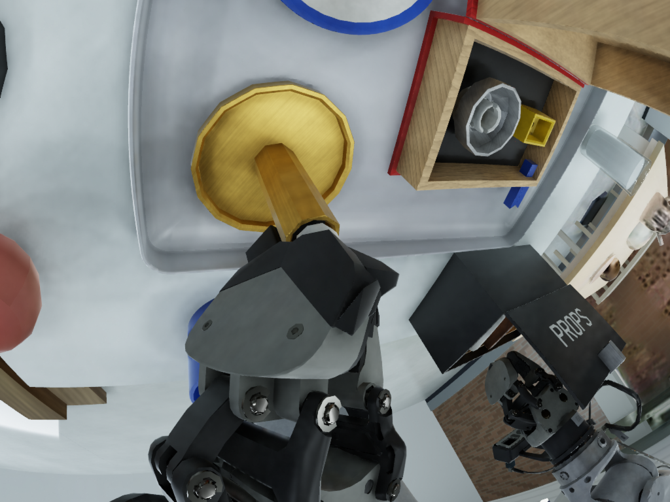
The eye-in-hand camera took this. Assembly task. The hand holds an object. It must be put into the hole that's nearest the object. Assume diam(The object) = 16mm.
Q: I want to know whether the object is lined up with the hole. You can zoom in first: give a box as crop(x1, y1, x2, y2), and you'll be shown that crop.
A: crop(250, 170, 350, 270)
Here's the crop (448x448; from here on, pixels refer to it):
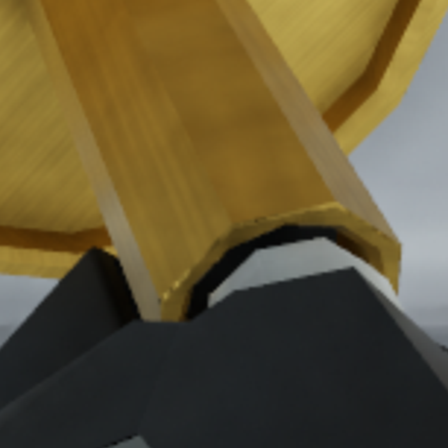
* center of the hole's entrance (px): (284, 312)
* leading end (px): (288, 301)
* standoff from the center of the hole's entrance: 3.2 mm
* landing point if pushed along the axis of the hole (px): (276, 278)
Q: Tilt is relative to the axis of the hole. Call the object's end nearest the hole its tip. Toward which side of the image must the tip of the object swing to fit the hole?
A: Left
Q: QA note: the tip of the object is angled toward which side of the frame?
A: Right
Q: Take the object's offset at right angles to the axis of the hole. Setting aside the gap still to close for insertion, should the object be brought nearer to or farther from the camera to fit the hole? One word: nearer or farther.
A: farther
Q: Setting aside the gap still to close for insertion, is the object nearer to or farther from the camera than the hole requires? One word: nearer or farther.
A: nearer
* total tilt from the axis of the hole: 3°
